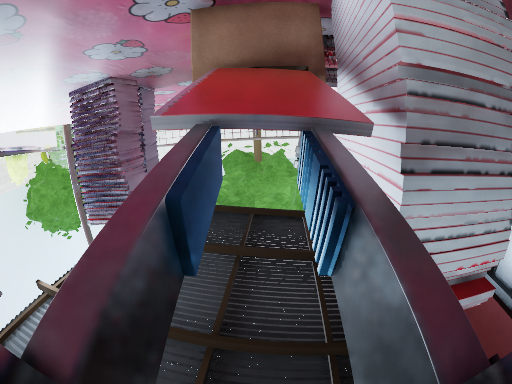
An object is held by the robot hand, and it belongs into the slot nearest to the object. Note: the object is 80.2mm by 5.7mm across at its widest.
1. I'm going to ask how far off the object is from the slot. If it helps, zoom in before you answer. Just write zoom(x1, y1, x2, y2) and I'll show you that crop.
zoom(170, 0, 340, 170)
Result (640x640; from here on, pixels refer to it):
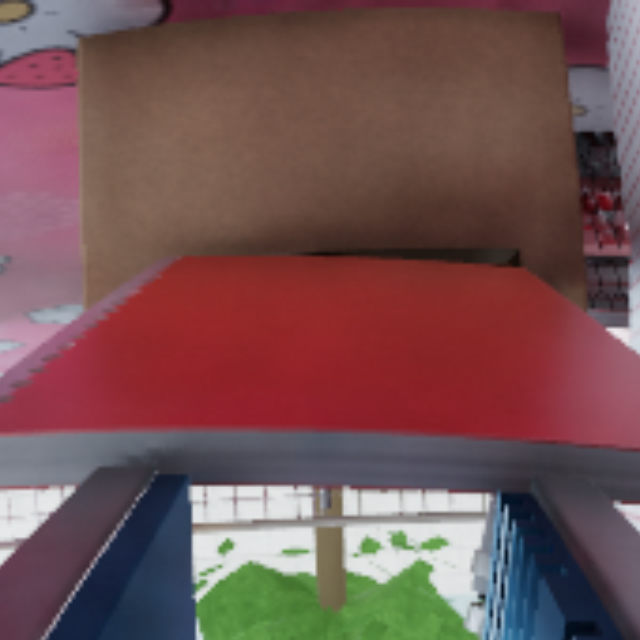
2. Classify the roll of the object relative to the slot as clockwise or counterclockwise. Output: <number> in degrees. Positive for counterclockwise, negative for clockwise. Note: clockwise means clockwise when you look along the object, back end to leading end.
-5
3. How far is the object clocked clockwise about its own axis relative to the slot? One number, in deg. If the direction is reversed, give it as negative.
5
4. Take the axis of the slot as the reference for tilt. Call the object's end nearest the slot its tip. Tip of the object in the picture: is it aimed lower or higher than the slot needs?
higher
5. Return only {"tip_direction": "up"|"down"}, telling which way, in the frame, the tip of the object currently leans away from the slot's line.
{"tip_direction": "up"}
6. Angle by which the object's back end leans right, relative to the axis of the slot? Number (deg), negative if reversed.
0
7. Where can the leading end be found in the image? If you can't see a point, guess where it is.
(343, 269)
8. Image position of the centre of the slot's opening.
(336, 270)
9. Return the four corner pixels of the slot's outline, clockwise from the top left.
(150, 265), (520, 248), (522, 287), (151, 304)
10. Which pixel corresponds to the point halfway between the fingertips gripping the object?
(341, 582)
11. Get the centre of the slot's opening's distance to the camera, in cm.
21.2 cm
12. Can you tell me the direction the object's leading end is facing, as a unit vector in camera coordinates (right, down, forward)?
[0.01, -0.59, 0.81]
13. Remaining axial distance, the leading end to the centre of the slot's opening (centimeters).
Unclear from nearly end-on: probably 0 to 0.8 cm. A side view would settle it.
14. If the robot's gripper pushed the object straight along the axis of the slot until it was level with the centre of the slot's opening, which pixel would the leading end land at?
(343, 272)
